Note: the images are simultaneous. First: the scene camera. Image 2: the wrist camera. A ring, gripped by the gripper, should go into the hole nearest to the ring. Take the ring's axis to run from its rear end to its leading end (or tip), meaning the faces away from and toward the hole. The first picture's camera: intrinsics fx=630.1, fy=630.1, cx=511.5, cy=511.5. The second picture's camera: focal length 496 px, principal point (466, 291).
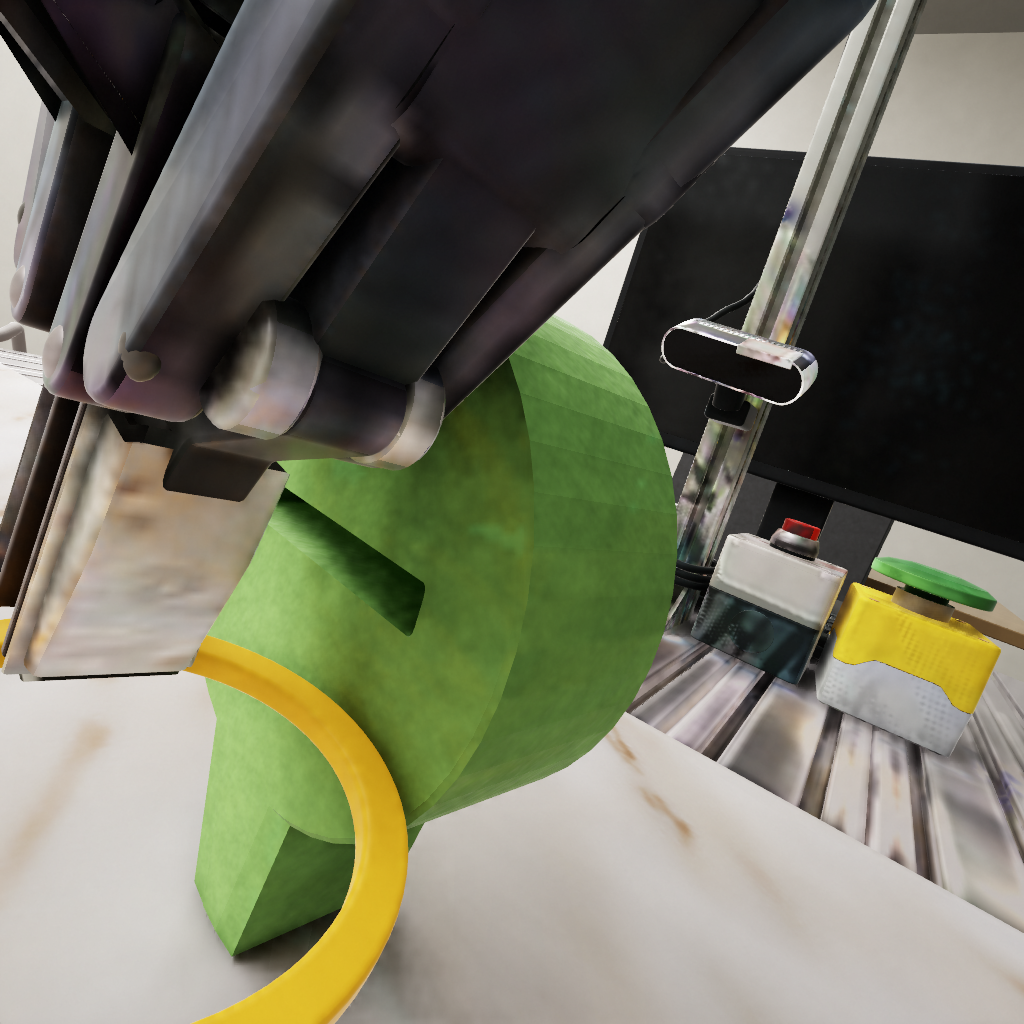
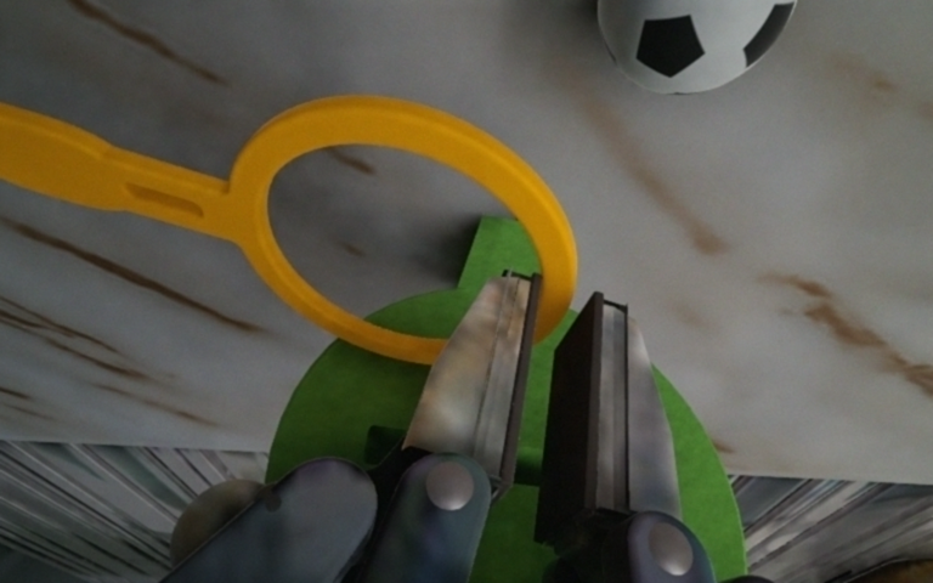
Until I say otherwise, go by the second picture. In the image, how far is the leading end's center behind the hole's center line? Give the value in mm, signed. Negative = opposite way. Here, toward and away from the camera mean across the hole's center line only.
14
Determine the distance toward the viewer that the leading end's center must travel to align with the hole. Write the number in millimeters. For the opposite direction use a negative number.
14
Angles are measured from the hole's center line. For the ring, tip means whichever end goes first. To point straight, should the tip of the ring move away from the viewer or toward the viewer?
toward
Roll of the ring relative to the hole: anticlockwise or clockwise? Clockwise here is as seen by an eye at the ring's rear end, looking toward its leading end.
Clockwise
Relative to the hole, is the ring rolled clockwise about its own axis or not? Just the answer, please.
Yes
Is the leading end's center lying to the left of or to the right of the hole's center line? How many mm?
35 mm left
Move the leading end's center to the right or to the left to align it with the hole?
Right
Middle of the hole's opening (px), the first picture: (310, 531)
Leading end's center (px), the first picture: (369, 753)
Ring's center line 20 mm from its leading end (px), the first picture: (233, 776)
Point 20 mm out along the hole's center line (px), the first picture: (185, 523)
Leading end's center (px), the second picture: (387, 349)
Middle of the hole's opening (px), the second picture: (519, 464)
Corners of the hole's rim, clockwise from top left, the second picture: (369, 424), (657, 465), (665, 503), (361, 463)
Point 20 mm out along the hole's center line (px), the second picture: (551, 418)
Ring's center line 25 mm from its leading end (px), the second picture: (397, 283)
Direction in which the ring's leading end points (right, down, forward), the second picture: [-0.20, 0.59, 0.78]
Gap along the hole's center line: 0 mm
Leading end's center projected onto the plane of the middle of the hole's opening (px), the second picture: (387, 351)
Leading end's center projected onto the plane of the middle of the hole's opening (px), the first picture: (372, 753)
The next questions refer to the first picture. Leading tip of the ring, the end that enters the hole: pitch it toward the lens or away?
Toward the lens
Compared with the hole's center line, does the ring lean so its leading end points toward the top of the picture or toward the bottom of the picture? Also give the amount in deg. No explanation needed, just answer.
4 deg down
